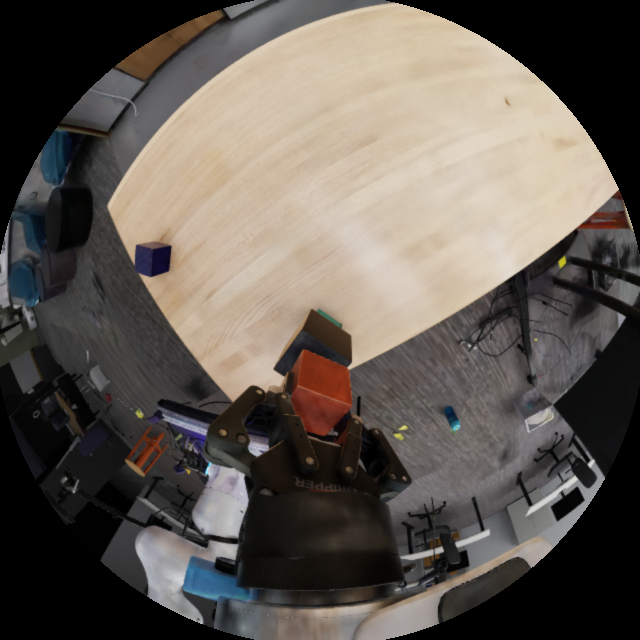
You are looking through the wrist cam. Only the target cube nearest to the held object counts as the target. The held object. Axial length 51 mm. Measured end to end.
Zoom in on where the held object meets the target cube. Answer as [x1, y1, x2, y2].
[240, 280, 410, 450]
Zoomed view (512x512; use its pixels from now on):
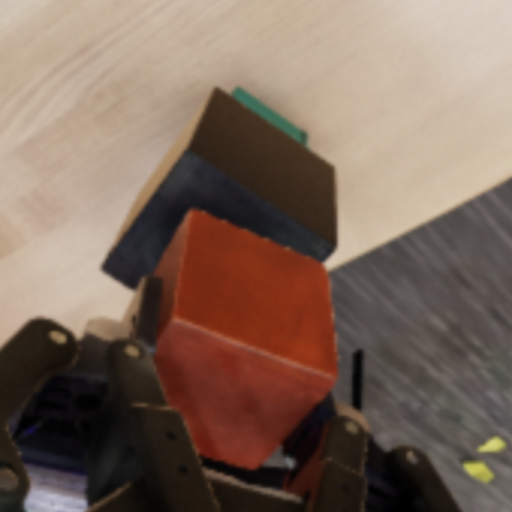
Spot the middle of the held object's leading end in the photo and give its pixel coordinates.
x=227, y=288
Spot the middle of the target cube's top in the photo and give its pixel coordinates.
x=213, y=261
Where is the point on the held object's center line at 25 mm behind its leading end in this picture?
x=223, y=340
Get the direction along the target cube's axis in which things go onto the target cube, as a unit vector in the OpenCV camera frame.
[0.11, -0.37, 0.92]
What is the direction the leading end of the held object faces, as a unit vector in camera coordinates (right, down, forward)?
[0.03, -0.43, 0.90]
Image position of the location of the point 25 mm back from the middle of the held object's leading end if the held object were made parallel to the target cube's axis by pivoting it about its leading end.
x=216, y=336
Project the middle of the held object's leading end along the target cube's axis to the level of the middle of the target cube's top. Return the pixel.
x=236, y=248
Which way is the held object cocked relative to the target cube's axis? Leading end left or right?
left
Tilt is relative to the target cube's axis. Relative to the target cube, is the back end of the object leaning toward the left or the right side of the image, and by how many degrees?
Toward the right side, 6 degrees
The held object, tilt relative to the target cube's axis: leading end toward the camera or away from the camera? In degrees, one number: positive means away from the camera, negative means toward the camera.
-3
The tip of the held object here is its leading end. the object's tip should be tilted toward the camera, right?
no
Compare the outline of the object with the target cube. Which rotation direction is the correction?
Clockwise
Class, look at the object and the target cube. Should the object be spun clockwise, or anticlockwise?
clockwise
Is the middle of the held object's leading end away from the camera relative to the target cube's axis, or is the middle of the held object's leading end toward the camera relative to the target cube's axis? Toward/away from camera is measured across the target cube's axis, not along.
toward
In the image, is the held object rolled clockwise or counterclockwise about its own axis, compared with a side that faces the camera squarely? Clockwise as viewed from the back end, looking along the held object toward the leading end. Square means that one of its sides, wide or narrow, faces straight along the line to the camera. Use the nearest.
clockwise
